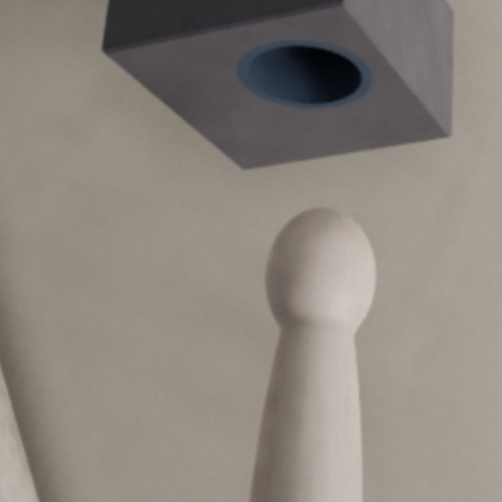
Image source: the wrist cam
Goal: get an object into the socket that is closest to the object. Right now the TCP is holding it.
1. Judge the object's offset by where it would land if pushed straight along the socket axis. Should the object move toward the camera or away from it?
away
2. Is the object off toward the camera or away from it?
toward
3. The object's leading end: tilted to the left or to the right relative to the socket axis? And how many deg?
0°
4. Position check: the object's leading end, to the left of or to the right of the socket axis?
Right
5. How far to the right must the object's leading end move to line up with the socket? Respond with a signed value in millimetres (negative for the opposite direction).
-4.1
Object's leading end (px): (324, 210)
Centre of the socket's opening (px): (304, 76)
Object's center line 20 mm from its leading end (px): (315, 348)
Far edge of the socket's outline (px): (303, 103)
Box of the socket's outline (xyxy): [247, 46, 361, 103]
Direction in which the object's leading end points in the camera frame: [0.03, -0.93, 0.37]
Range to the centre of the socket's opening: 18.8 cm
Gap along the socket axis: 23.0 mm
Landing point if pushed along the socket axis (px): (333, 67)
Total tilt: 1°
